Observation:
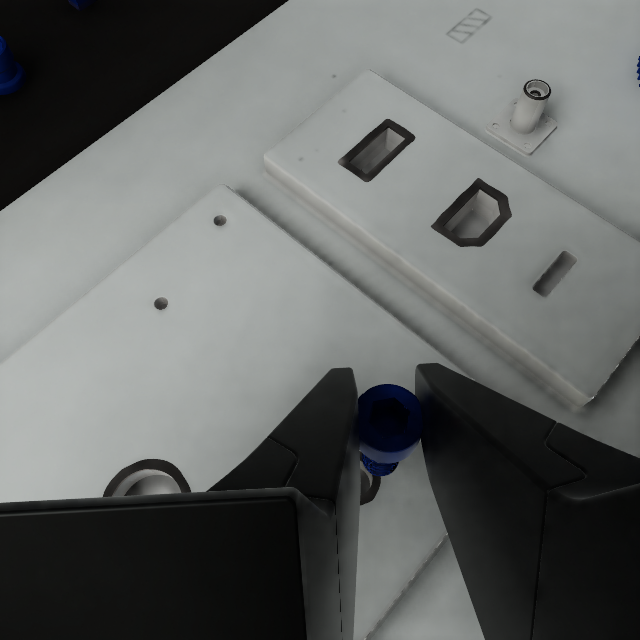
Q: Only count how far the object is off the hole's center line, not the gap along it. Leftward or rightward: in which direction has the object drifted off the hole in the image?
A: Rightward
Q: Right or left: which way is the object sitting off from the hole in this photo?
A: right
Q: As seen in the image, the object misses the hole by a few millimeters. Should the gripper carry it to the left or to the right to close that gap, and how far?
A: To the left, 5.1 mm
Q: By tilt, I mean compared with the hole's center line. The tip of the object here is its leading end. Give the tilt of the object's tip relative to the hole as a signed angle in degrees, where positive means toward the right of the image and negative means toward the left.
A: +2°
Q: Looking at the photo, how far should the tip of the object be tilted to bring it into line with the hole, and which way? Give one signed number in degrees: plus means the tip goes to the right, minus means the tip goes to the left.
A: -2°
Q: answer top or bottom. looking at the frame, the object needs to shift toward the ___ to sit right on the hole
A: bottom
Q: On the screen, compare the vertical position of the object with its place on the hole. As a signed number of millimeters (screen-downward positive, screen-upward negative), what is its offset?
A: -1.9 mm
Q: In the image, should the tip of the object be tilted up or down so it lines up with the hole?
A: up
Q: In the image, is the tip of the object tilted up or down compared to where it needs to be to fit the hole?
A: down
